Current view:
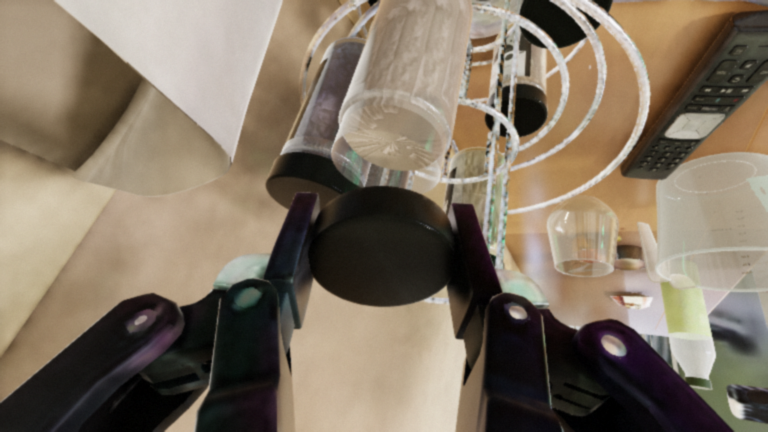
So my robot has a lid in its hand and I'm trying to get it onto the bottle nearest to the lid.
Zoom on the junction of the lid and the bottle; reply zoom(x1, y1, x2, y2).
zoom(240, 30, 520, 310)
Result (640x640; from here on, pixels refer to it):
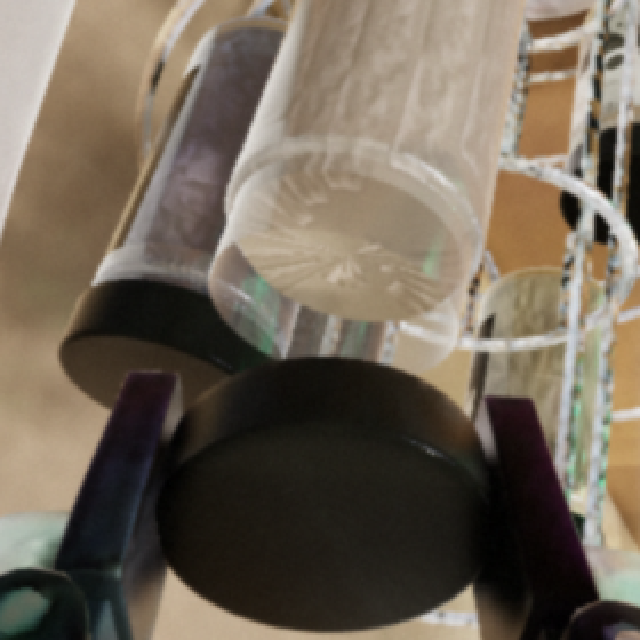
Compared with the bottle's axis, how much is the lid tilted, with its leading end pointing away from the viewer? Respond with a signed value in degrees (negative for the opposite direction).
+22
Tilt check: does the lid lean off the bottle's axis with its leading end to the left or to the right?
left
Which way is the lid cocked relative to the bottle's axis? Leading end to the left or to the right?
left
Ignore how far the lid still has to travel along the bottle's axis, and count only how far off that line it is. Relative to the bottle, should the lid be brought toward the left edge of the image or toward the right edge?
It should be brought toward the left edge.
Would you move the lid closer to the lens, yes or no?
Yes
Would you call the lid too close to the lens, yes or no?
No
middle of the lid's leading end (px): (326, 477)
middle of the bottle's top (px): (347, 256)
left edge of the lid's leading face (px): (168, 455)
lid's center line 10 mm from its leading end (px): (324, 533)
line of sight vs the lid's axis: 48°
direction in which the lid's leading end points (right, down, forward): [0.02, -0.70, 0.72]
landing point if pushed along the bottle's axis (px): (376, 271)
